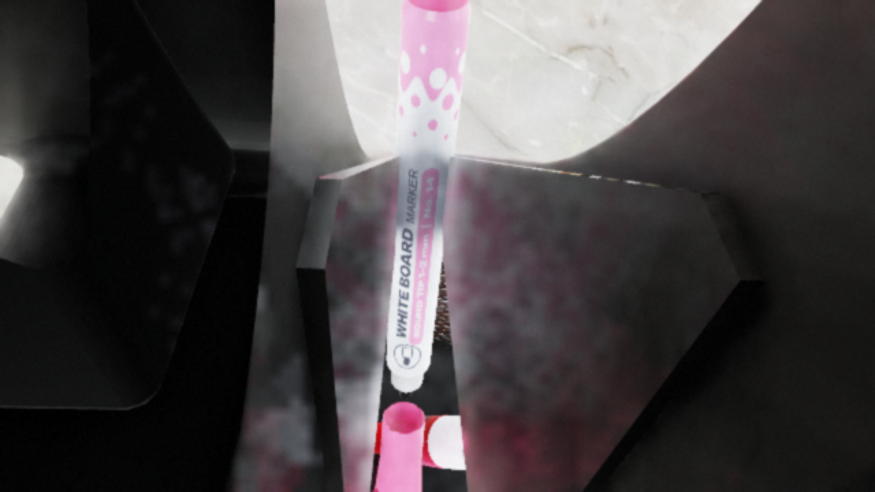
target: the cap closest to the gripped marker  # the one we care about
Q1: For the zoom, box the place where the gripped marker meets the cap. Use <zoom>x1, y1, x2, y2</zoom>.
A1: <zoom>280, 260, 480, 460</zoom>
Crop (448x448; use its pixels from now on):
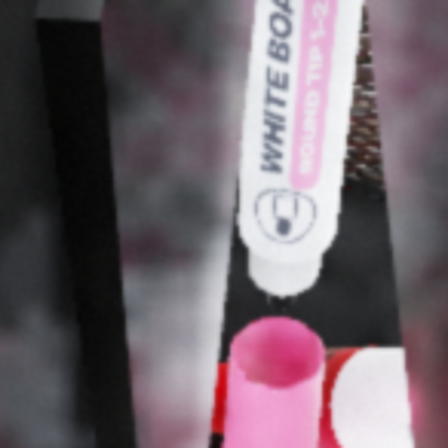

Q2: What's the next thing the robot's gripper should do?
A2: Tilt the gripped marker's back end 9 degrees further from the camera, pivoting on its leading end. Then guide it straight in.
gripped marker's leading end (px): (280, 309)
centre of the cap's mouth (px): (277, 352)
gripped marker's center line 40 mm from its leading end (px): (300, 56)
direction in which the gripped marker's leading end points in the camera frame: [-0.08, 0.73, 0.68]
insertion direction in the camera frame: [-0.08, 0.83, 0.56]
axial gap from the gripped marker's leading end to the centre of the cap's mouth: 0.69 cm
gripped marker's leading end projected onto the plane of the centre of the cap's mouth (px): (277, 351)
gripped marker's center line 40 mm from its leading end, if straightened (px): (304, 11)
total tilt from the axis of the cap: 9 degrees
